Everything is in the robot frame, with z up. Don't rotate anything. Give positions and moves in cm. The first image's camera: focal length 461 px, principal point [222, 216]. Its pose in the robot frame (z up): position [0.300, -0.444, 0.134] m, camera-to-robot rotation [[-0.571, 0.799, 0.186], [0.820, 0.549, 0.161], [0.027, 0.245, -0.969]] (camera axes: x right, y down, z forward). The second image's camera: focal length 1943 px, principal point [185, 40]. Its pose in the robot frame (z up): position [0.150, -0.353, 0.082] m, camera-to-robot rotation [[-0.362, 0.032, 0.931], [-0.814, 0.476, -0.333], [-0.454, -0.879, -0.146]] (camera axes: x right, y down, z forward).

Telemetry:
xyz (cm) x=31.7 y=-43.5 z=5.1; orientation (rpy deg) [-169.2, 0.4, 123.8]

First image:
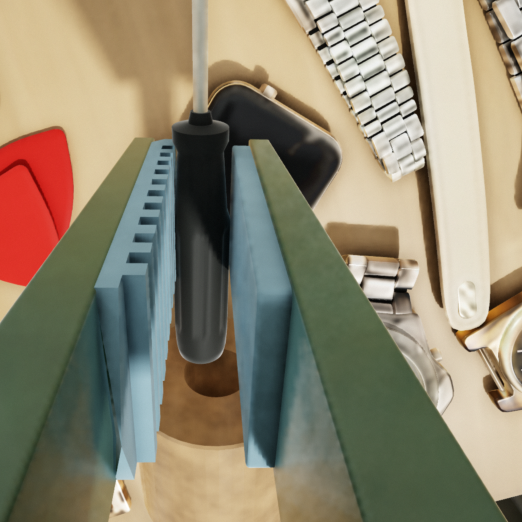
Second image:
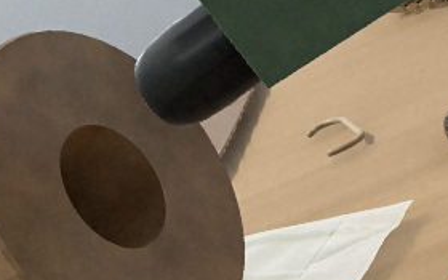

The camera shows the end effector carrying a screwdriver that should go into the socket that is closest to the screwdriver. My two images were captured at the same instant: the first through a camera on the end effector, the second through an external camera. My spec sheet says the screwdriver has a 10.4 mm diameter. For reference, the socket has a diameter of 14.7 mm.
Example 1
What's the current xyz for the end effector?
x=31.7 y=-43.5 z=5.1
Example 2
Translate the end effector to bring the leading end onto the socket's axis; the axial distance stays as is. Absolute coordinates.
x=31.4 y=-43.3 z=4.6
